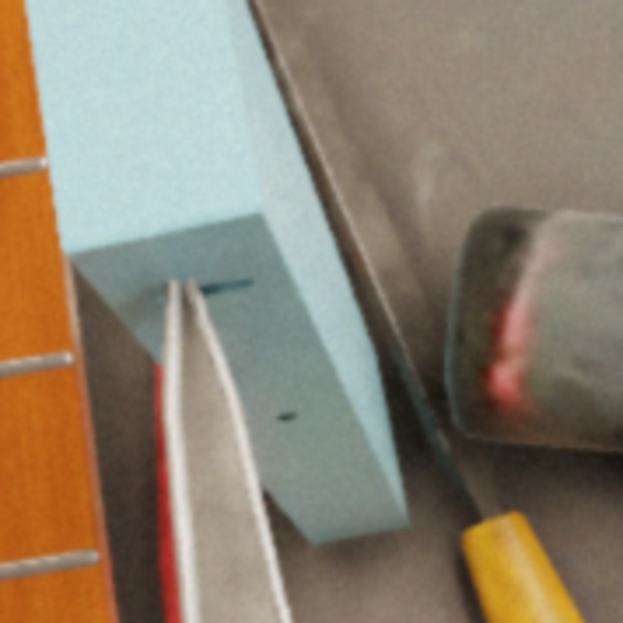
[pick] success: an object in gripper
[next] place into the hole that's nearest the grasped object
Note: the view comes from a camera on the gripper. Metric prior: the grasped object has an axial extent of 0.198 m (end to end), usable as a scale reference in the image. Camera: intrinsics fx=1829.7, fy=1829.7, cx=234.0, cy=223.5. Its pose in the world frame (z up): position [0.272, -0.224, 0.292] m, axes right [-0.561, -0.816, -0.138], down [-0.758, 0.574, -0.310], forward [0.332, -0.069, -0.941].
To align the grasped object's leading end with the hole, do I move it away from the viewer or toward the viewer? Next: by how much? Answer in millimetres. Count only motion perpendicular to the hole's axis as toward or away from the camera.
Away, 5.1 mm
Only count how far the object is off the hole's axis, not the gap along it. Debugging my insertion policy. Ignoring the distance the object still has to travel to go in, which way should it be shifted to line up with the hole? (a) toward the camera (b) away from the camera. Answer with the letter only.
b
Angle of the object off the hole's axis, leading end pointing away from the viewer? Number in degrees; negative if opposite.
6
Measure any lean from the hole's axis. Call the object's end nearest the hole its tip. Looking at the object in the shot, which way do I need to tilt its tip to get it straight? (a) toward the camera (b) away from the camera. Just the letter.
a
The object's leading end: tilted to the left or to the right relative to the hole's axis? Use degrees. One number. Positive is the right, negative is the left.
0
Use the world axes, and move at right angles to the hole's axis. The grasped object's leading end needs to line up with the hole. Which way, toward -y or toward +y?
-y
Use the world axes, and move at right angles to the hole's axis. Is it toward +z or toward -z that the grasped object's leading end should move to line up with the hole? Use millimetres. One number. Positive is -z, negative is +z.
5.3
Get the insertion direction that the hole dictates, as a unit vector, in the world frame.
[0.91, -0.42, 0.00]
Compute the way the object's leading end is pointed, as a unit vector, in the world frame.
[0.91, -0.41, -0.11]
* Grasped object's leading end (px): (179, 281)
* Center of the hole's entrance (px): (205, 290)
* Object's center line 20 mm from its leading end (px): (217, 513)
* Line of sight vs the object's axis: 66°
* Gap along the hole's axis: 0.5 mm
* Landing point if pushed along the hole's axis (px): (178, 275)
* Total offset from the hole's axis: 5.5 mm
